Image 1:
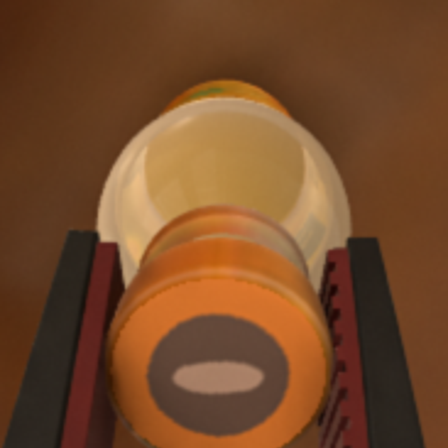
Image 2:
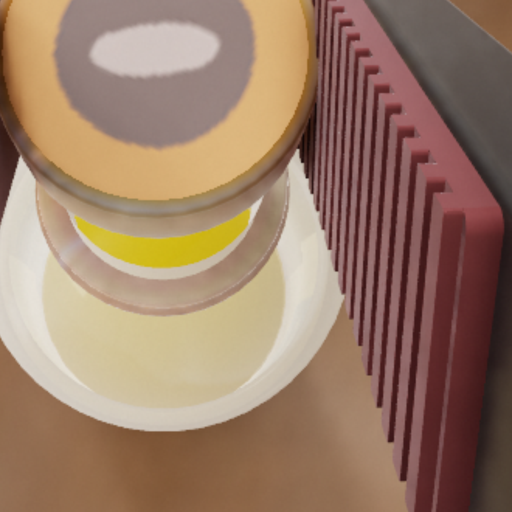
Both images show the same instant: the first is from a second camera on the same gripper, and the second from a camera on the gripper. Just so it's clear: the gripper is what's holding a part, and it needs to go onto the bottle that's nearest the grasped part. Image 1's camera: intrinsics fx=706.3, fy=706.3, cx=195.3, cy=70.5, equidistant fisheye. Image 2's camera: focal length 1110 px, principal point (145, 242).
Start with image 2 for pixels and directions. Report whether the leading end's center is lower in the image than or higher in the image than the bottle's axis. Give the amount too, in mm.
higher, 4.2 mm
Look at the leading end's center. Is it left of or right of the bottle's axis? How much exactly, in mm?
left, 0.5 mm
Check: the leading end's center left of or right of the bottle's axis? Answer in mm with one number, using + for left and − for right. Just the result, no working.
0.5
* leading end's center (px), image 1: (220, 337)
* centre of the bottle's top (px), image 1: (223, 298)
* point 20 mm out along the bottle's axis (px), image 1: (222, 339)
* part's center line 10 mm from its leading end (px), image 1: (218, 366)
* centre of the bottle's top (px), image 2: (162, 181)
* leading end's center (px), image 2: (157, 88)
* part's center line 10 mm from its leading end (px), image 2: (155, 60)
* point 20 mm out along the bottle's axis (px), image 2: (162, 146)
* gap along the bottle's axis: 28.8 mm
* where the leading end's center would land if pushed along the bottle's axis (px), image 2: (158, 149)
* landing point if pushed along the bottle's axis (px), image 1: (221, 277)
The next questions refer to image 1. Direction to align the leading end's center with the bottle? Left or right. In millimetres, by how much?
right, 0.4 mm
